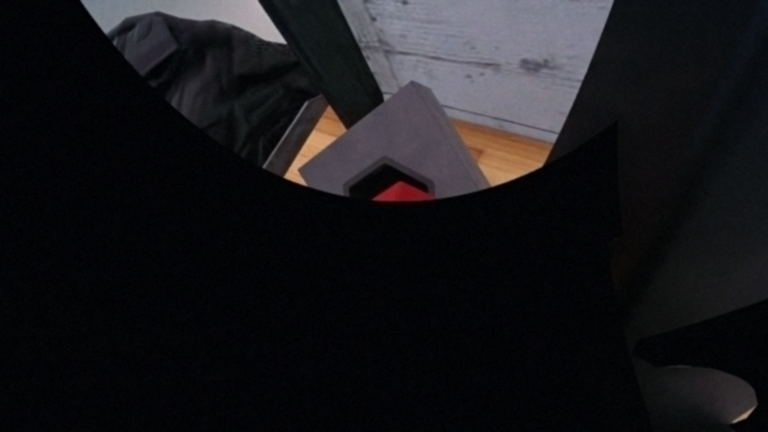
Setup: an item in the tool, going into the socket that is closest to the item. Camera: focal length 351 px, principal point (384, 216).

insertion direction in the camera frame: [0.32, -0.24, 0.91]
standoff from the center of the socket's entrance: 16.6 mm
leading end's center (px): (404, 228)

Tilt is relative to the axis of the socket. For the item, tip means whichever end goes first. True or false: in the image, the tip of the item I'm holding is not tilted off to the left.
False

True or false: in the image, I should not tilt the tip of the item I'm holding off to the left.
True

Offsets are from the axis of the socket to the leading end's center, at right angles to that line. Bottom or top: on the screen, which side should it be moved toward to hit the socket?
top
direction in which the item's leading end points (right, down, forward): [0.09, -0.29, 0.95]
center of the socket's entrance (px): (388, 210)
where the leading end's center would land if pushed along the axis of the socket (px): (413, 218)
